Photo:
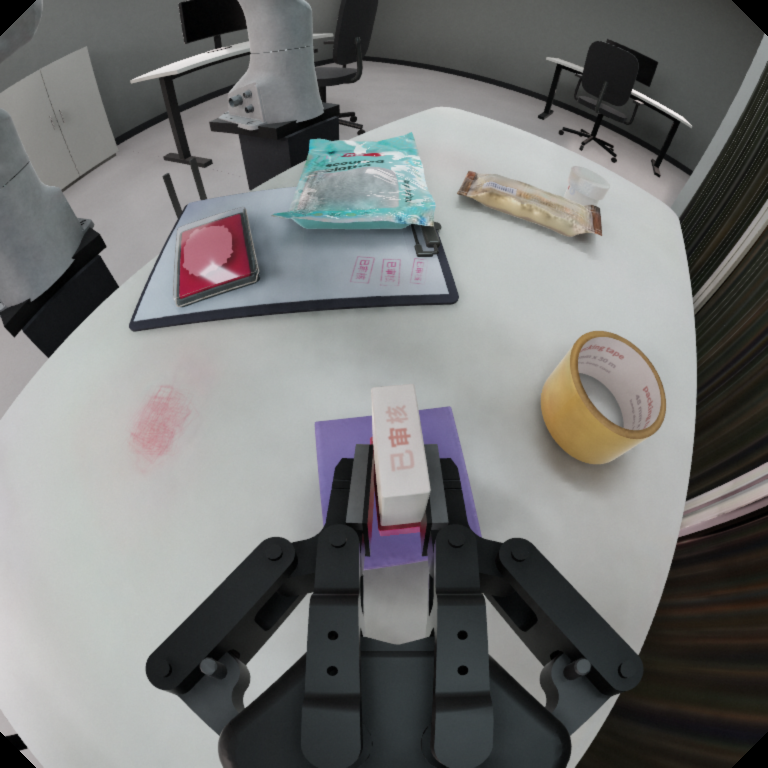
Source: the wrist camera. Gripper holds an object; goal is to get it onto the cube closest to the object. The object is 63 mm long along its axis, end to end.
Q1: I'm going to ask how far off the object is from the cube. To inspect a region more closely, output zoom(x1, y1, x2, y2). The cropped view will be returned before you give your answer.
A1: zoom(240, 360, 530, 650)
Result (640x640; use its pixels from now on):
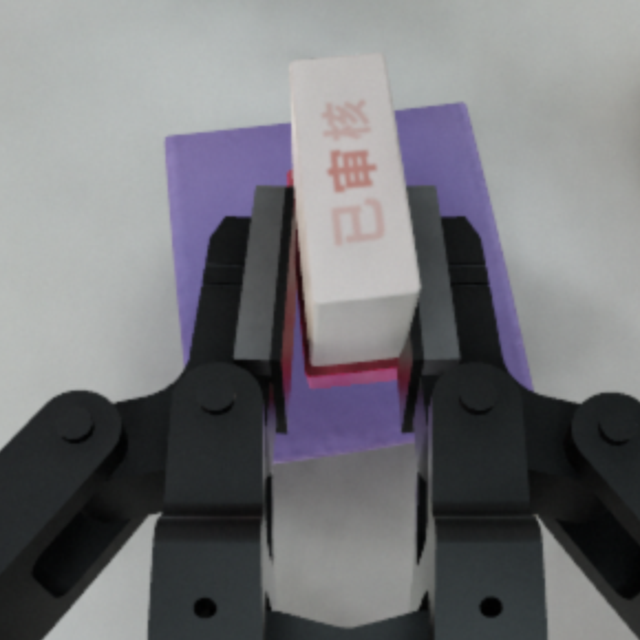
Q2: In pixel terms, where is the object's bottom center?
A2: (345, 290)
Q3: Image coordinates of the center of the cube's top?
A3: (344, 274)
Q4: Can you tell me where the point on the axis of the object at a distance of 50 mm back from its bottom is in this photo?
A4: (349, 205)
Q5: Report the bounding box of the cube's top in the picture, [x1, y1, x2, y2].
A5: [162, 99, 541, 471]
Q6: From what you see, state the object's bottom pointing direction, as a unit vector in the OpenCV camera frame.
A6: [0.02, 0.51, 0.86]
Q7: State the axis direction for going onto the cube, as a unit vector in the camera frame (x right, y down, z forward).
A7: [-0.05, 0.50, 0.86]
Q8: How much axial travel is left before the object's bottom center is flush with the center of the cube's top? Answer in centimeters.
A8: Hard to tell when looking along the axis: about 0.00 to 1.00 cm. A look from the side would help.
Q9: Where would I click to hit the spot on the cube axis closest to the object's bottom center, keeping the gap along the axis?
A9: (345, 270)
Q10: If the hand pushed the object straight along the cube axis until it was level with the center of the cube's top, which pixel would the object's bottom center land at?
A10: (343, 293)
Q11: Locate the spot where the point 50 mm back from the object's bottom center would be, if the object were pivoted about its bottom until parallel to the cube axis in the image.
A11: (374, 206)
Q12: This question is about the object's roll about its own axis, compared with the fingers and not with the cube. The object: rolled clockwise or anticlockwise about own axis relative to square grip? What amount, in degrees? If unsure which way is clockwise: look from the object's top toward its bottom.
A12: Anticlockwise, 6 deg
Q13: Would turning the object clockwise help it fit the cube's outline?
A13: No.
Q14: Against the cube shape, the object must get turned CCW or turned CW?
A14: CCW
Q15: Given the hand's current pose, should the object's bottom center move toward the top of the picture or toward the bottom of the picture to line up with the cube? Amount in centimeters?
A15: Up, 0.40 cm
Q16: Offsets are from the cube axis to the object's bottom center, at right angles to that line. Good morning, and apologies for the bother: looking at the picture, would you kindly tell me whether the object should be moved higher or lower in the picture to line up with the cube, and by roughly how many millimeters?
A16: Higher, by 4.0 mm
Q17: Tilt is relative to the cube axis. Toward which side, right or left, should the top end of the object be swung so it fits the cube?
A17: right
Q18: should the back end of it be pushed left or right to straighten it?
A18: right
